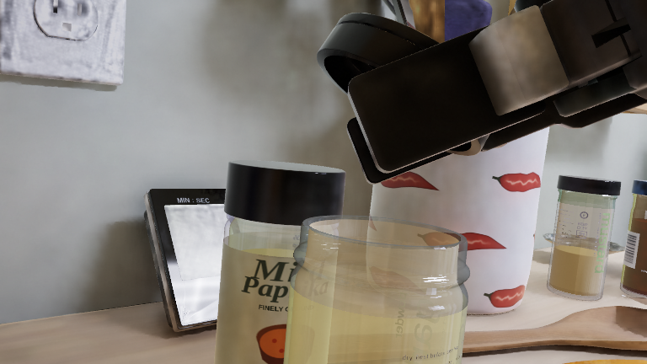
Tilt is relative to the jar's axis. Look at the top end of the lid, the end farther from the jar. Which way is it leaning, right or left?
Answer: Right

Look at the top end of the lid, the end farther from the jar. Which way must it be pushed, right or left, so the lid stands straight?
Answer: Left

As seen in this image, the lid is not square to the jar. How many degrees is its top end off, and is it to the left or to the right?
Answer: 25.5 degrees, to the right

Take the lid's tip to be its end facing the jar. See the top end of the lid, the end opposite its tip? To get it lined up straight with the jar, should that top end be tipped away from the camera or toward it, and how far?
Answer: Toward the camera, 12.1 degrees.
